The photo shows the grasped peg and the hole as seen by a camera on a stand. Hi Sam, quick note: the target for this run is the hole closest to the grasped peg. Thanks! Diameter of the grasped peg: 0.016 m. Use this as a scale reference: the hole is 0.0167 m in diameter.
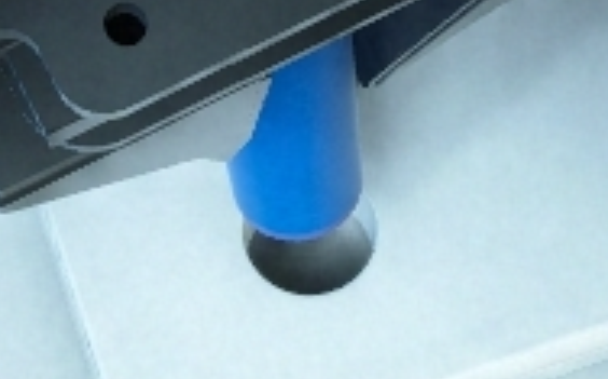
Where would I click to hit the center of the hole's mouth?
[309, 229]

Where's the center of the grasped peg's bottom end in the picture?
[297, 182]

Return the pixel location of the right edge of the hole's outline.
[376, 227]

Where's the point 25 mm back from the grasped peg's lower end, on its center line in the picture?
[282, 84]

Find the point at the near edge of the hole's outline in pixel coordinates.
[311, 294]

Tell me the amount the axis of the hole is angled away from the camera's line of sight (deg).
17°

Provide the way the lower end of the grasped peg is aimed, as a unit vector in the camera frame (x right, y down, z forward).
[0.09, 0.34, 0.94]

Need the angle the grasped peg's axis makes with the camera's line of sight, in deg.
25°

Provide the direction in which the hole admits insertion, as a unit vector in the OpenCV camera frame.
[0.04, 0.22, 0.97]

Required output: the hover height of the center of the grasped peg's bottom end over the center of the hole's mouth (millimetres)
8.0 mm

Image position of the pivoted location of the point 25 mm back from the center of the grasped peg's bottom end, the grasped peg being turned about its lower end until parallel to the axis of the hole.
[295, 110]

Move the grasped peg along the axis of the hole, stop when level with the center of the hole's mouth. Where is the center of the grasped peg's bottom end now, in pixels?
[298, 202]

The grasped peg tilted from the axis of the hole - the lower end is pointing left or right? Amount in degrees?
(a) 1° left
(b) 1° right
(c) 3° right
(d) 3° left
c

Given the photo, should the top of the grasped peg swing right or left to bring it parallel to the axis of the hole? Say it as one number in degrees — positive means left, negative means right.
-3

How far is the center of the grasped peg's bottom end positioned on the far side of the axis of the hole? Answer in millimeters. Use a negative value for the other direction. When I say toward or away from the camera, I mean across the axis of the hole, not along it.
3.7

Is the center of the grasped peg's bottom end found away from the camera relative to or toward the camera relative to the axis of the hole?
away

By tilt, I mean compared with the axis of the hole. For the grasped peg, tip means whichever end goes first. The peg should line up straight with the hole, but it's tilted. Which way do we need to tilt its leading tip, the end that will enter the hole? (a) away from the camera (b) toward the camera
a

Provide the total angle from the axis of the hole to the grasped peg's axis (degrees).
8°
